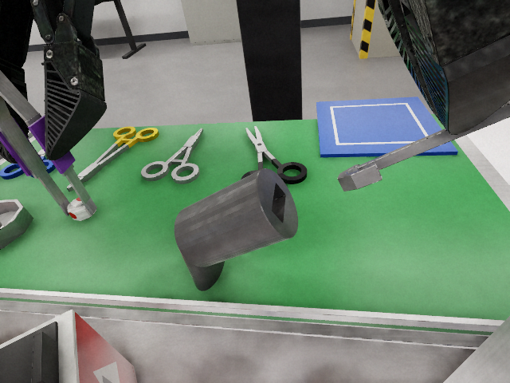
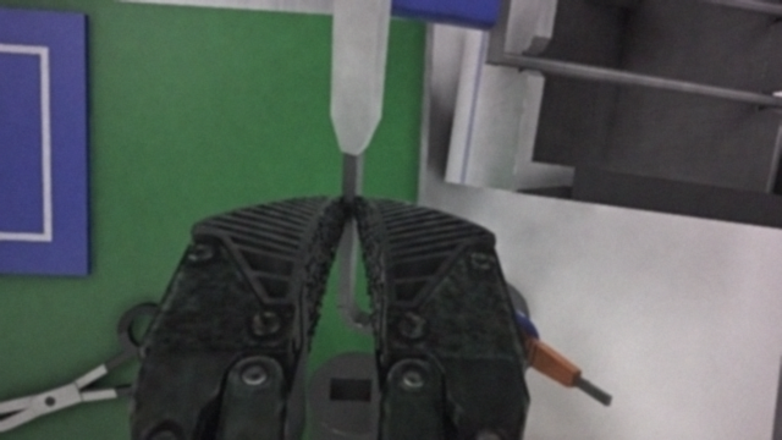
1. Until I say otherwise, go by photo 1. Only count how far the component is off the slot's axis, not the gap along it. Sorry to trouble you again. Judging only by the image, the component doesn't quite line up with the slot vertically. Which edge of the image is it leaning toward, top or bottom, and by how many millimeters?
Bottom, 2.8 mm

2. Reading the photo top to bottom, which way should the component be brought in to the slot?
Toward the top

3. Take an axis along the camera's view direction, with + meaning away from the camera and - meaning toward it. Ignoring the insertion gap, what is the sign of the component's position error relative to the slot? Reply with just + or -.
+

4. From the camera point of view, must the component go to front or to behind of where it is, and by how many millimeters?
To front, 2.3 mm
